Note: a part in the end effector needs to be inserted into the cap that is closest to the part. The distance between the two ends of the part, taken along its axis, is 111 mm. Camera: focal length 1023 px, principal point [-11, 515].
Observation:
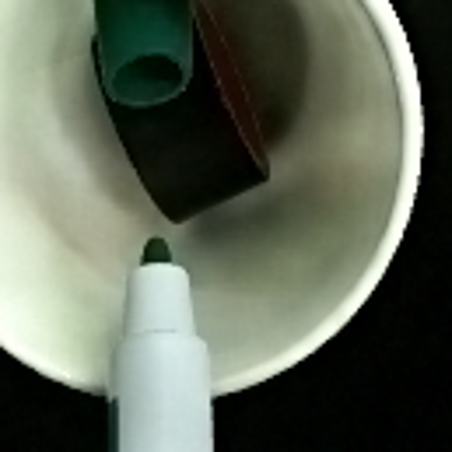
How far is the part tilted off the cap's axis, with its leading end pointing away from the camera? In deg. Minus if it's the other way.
-3.8
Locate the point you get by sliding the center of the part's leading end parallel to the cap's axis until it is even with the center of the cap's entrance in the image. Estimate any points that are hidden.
[150, 77]
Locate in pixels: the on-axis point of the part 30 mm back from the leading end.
[158, 398]
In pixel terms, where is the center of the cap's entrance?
[147, 80]
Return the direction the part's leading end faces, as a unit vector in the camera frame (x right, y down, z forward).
[0.02, -0.98, 0.22]
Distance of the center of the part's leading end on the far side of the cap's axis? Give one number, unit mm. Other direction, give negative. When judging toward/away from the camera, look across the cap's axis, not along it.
-1
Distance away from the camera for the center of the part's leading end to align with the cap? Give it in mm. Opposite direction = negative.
1
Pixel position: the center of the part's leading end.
[156, 240]
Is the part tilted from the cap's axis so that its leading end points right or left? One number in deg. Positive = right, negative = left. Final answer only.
0.7
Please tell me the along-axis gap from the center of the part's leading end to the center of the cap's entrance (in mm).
35 mm
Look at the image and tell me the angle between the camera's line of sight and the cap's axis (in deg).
50.8 deg
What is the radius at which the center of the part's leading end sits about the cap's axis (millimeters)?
1 mm
